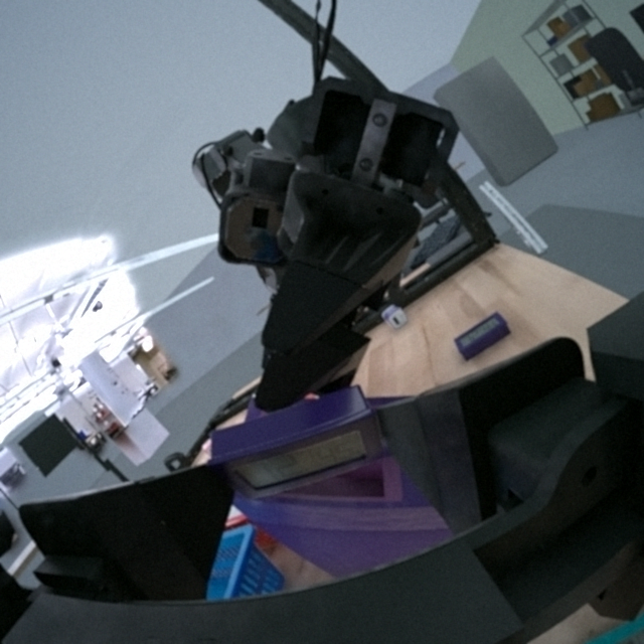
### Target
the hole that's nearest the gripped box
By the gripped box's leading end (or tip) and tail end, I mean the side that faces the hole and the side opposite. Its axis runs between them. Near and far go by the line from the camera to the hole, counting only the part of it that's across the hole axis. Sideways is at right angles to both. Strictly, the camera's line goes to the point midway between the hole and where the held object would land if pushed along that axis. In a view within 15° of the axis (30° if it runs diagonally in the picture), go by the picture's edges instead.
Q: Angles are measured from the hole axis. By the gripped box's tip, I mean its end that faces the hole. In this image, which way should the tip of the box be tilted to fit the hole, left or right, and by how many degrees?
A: Left, 4 degrees
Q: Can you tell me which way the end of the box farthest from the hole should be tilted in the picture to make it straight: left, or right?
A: Right
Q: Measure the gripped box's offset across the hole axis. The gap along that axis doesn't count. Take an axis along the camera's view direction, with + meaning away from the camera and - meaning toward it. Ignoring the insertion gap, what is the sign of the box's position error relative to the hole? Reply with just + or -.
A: -
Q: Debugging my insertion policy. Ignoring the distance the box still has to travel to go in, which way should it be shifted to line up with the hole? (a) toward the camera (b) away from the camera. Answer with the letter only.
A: b
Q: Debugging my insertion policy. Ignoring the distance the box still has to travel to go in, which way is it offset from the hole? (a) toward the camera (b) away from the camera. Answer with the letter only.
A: a
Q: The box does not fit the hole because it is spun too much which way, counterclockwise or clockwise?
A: counterclockwise
